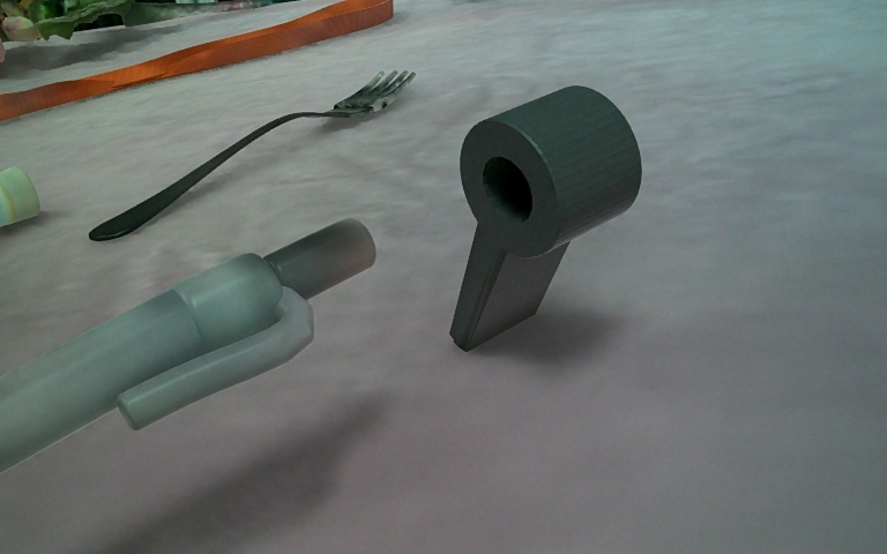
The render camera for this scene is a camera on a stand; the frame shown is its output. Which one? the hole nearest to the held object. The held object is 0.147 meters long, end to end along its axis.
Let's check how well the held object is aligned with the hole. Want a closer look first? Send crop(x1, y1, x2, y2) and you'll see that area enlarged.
crop(230, 0, 700, 470)
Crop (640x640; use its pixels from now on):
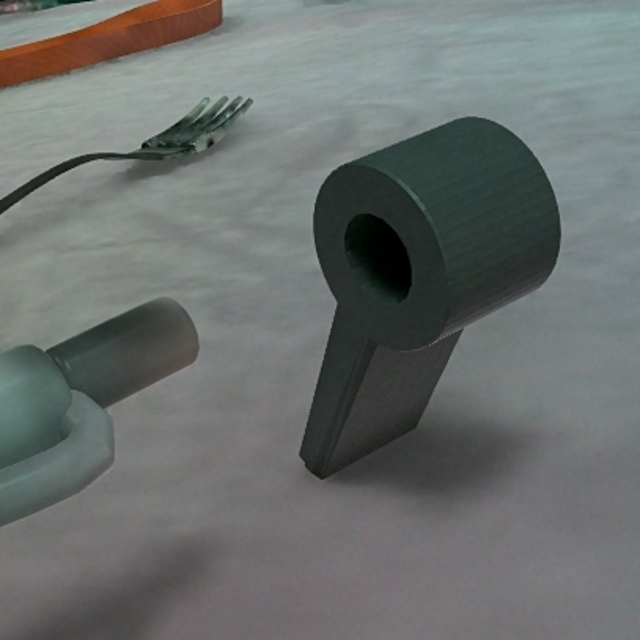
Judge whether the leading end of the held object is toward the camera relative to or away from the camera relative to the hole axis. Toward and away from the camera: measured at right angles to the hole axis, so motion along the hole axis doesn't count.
away
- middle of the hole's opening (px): (377, 259)
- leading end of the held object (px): (182, 326)
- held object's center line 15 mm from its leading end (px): (94, 373)
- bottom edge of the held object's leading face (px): (199, 360)
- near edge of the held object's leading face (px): (198, 319)
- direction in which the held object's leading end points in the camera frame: [0.75, -0.44, 0.50]
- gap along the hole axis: 32.6 mm
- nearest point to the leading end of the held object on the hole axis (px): (204, 338)
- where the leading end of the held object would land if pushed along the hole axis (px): (353, 249)
